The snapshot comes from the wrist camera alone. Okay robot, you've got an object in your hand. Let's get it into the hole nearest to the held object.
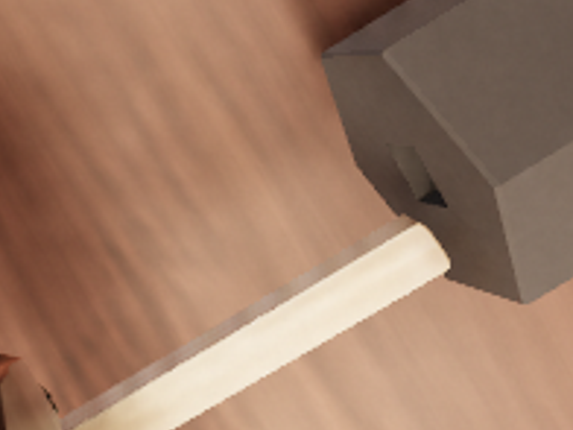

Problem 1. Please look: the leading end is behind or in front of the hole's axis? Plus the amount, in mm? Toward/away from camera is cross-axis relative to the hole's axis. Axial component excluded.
in front, 0.3 mm
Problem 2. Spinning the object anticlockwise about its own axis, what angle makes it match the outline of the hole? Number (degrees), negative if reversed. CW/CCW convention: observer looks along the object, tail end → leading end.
0
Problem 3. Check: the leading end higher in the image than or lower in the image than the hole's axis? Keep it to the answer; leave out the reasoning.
lower
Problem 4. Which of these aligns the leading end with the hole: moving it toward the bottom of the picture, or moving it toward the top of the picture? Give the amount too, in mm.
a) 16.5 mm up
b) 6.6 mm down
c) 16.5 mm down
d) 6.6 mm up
d
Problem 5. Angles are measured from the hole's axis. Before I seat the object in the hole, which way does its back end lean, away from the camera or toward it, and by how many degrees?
Away from the camera, by 6 degrees.
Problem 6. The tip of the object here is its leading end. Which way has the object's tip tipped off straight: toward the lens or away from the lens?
Toward the lens, by 6°.
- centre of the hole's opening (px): [416, 175]
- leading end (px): [431, 238]
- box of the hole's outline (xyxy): [385, 143, 448, 208]
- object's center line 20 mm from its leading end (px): [271, 333]
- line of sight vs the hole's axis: 72°
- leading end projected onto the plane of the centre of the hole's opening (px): [452, 224]
